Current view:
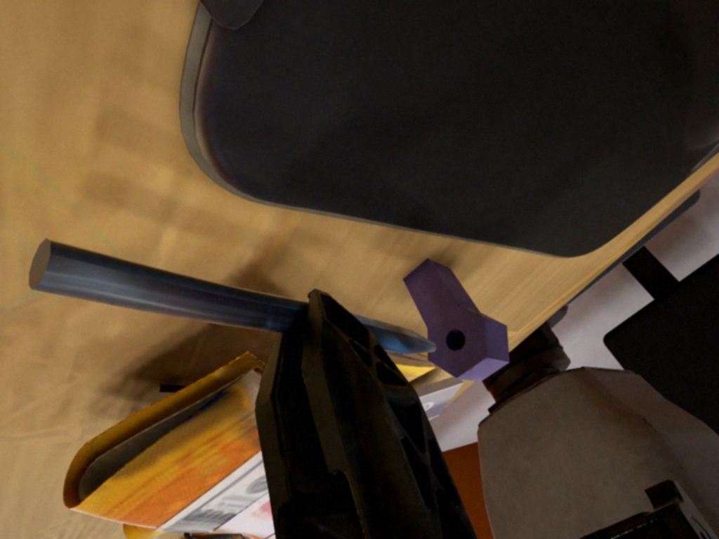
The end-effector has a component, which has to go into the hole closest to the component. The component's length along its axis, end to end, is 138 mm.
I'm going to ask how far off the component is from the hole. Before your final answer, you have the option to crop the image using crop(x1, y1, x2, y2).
crop(390, 290, 500, 400)
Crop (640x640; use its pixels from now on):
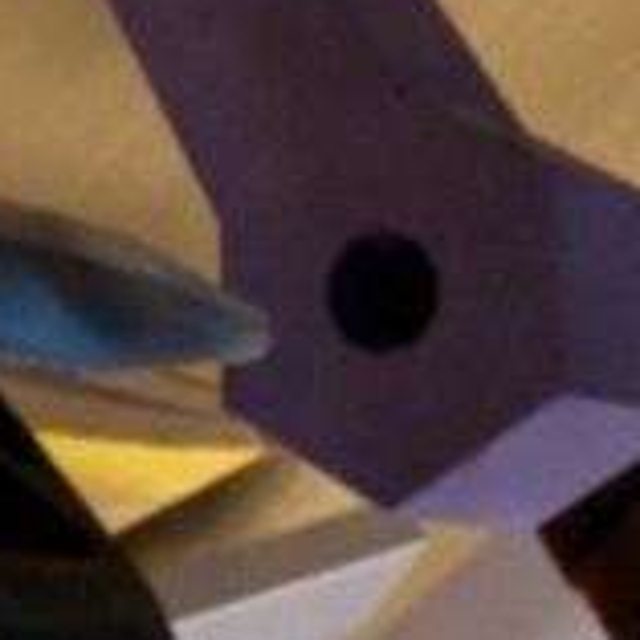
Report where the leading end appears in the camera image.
x=247, y=331
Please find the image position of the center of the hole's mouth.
x=381, y=291
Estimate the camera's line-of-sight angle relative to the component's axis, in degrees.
32.5°
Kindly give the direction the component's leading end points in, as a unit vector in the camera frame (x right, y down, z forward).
[0.65, 0.23, 0.73]
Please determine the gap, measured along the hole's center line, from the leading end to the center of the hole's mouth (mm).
17 mm
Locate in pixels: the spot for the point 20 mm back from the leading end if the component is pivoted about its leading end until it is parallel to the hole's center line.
x=83, y=299
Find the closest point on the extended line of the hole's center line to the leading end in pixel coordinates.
x=260, y=263
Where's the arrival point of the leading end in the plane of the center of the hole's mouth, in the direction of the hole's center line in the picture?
x=369, y=355
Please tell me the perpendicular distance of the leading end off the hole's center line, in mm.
5 mm
